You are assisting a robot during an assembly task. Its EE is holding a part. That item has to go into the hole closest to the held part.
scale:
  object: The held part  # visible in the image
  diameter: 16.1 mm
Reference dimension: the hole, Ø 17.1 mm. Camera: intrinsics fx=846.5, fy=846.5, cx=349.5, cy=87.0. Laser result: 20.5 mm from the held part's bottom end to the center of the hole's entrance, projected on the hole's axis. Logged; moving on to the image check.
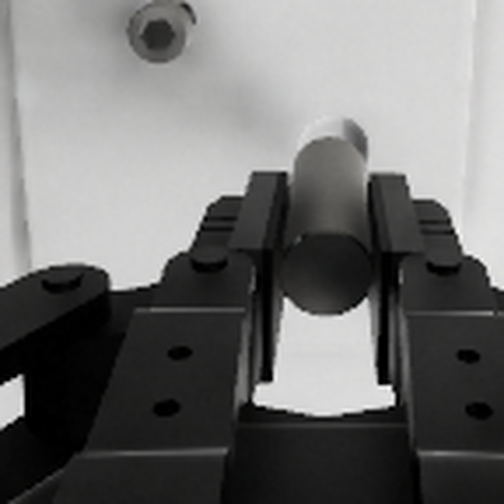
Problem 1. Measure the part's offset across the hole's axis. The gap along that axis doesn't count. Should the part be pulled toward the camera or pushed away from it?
pushed
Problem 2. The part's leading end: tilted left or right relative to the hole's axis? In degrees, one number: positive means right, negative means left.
-1
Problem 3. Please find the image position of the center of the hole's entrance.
(333, 149)
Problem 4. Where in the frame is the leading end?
(329, 170)
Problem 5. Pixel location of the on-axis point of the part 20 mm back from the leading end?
(328, 205)
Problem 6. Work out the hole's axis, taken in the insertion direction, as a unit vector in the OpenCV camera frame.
[0.00, -0.27, 0.96]
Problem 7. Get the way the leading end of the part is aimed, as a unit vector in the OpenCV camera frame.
[-0.01, -0.26, 0.97]
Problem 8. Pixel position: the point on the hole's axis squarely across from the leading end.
(331, 180)
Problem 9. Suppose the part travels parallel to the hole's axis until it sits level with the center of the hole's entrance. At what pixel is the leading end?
(331, 140)
